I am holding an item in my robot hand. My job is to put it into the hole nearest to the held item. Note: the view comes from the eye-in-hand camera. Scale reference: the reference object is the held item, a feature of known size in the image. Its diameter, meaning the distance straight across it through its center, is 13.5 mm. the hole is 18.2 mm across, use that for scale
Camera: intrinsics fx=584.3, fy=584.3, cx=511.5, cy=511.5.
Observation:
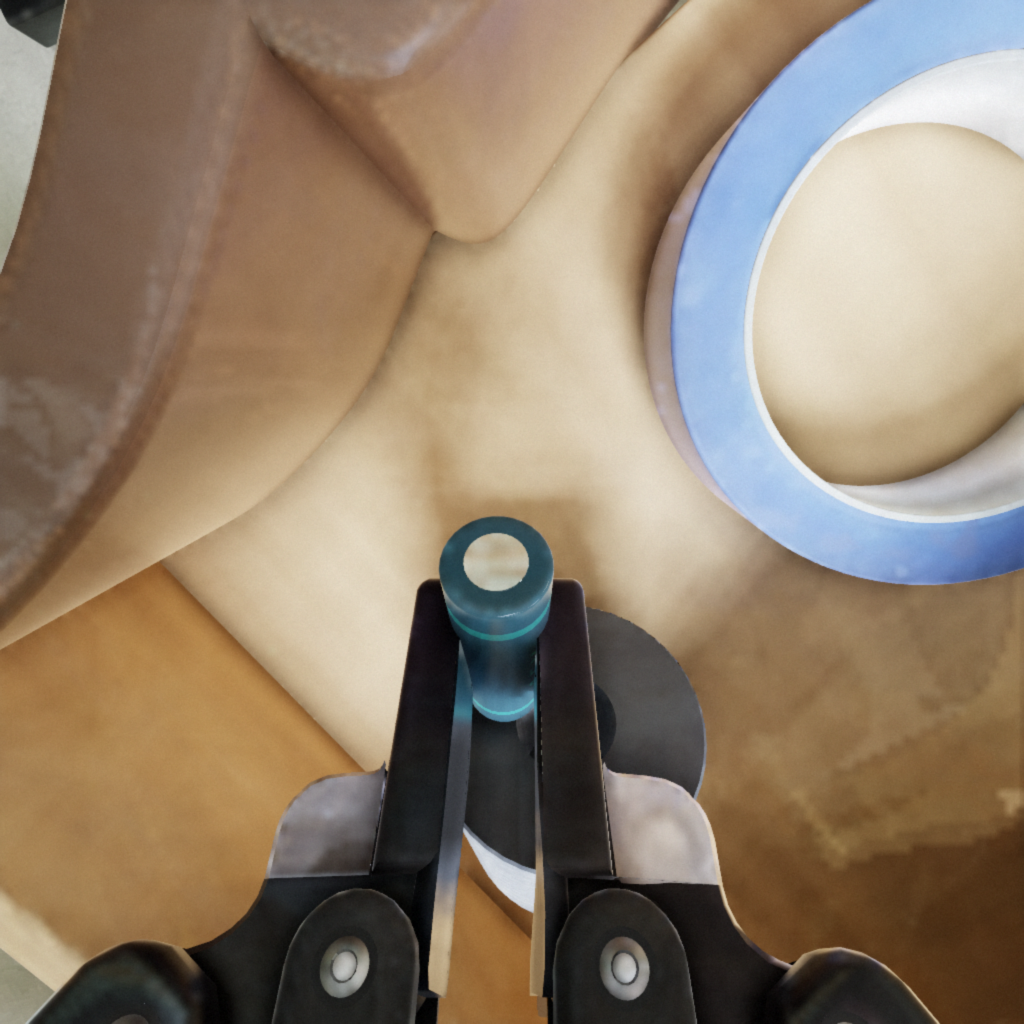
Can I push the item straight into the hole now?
No. Swing the item's tail end 3° left and 8° away from the camera, pivoting on its leading end. Move the item 0.0107 m right and 0.0069 m towards the camera. Then push it straight in.
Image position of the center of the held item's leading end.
[504, 686]
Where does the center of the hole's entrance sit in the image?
[565, 720]
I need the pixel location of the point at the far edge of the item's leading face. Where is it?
[502, 652]
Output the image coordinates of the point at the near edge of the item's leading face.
[507, 723]
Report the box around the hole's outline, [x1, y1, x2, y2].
[516, 673, 616, 772]
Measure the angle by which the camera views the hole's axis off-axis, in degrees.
21°
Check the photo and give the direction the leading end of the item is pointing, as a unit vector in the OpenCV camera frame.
[0.01, 0.54, 0.84]
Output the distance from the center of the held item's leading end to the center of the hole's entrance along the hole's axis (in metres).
0.0015 m
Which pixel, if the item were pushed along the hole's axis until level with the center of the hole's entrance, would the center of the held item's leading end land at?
[505, 690]
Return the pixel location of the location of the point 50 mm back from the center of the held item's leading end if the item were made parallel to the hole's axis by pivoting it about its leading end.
[472, 514]
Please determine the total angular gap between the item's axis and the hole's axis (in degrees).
9°
